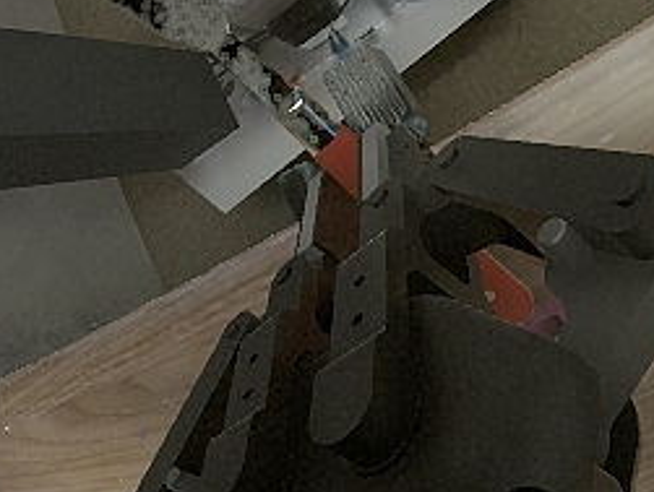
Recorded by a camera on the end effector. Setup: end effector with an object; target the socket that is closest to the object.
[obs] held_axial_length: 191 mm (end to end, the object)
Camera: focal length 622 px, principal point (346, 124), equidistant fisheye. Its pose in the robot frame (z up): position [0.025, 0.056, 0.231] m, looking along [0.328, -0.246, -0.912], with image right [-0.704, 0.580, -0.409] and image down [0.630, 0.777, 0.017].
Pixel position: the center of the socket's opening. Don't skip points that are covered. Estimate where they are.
(539, 336)
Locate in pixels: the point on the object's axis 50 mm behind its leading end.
(418, 225)
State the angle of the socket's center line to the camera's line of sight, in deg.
53°
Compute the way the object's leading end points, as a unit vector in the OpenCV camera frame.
[0.71, 0.67, 0.24]
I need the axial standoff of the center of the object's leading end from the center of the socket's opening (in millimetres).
11.7 mm
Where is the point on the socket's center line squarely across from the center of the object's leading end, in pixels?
(519, 316)
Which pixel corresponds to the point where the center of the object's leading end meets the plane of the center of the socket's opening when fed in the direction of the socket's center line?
(541, 338)
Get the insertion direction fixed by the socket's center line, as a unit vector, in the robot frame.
[0.00, 0.89, -0.45]
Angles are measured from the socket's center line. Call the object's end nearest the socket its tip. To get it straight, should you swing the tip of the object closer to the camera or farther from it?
closer
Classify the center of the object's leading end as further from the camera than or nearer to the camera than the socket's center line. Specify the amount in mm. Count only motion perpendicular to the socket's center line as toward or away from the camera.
Nearer, 1.5 mm
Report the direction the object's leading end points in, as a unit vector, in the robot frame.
[0.00, 0.87, -0.49]
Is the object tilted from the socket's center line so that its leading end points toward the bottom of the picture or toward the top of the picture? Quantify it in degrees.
Up, 1°
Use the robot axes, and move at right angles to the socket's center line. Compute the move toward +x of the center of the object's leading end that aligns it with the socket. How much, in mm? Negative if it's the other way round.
0.5
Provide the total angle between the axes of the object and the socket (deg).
3°
